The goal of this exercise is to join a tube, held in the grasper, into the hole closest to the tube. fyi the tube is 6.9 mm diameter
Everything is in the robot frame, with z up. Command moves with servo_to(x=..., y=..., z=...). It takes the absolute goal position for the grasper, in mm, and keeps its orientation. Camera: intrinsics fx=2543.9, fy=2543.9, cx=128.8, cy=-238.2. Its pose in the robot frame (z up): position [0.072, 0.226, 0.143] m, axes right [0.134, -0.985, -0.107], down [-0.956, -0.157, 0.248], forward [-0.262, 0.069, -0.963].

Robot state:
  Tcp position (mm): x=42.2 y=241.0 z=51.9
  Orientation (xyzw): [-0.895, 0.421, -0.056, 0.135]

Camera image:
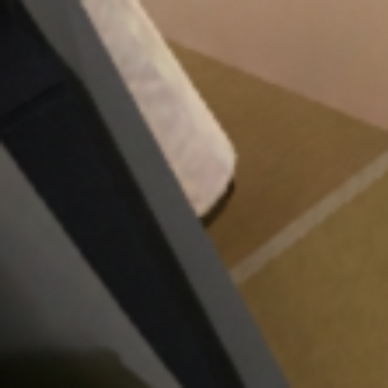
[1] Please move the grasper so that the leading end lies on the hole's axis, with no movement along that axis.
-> servo_to(x=40.6, y=242.8, z=49.4)
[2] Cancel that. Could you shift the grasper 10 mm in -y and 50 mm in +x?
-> servo_to(x=92.2, y=231.0, z=51.9)
